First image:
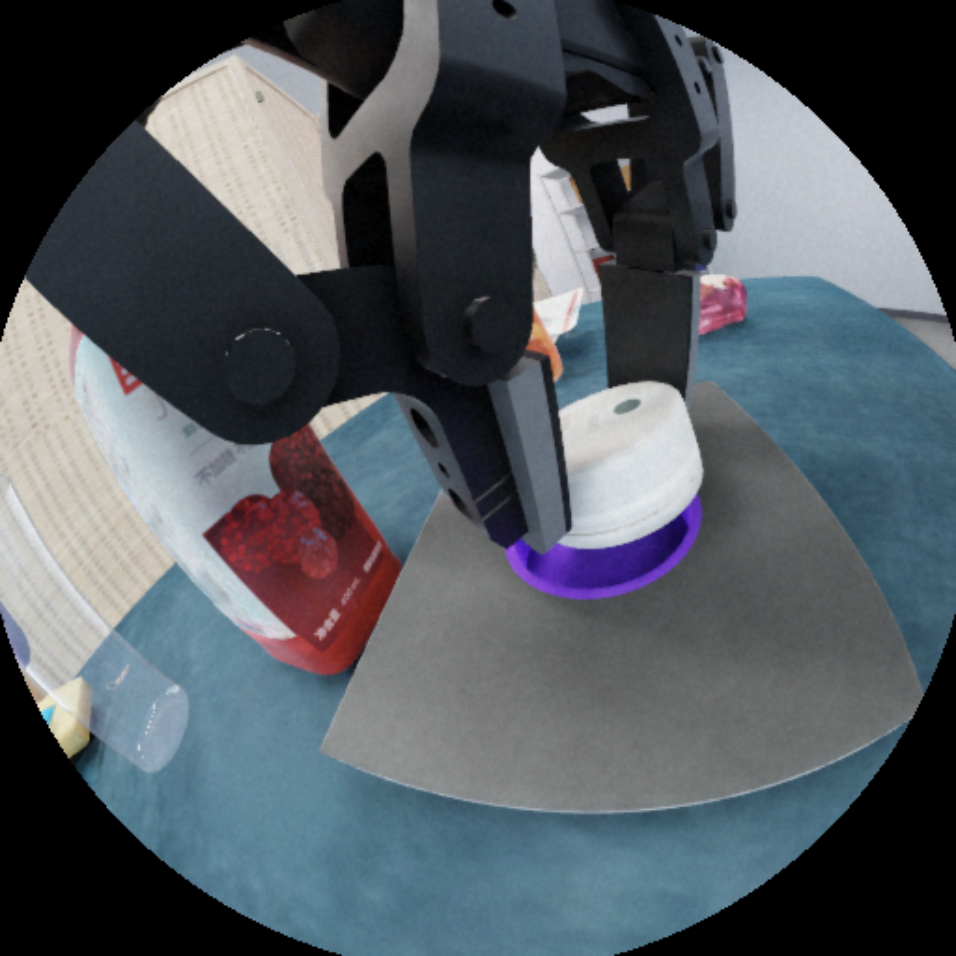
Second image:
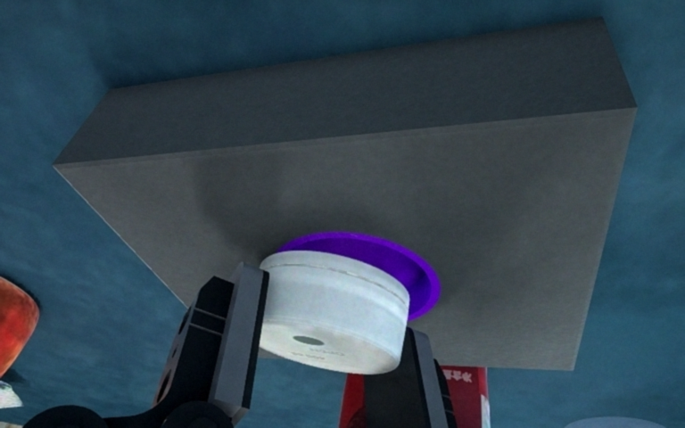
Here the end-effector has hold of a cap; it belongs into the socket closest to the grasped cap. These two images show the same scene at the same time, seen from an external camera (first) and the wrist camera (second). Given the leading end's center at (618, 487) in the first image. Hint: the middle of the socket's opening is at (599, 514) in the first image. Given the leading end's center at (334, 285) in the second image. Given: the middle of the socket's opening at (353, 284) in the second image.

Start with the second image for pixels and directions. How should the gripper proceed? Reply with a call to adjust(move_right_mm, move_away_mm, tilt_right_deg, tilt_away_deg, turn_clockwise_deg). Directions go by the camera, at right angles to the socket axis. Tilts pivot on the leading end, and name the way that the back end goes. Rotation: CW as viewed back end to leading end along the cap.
adjust(5.1, 4.1, 3, -10, 0)

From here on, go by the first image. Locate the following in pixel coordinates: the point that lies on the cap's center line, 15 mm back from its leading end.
(595, 431)

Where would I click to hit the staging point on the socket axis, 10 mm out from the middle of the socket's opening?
(591, 479)

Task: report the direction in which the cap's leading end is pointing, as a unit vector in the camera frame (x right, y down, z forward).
[0.49, 0.81, 0.32]

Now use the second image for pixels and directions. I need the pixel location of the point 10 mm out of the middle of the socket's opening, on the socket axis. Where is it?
(348, 317)

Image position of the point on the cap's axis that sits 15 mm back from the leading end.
(321, 340)

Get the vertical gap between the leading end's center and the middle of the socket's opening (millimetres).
3.7 mm

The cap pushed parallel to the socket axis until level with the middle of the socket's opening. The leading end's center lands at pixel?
(336, 273)

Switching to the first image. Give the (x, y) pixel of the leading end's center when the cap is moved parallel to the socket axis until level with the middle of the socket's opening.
(621, 500)
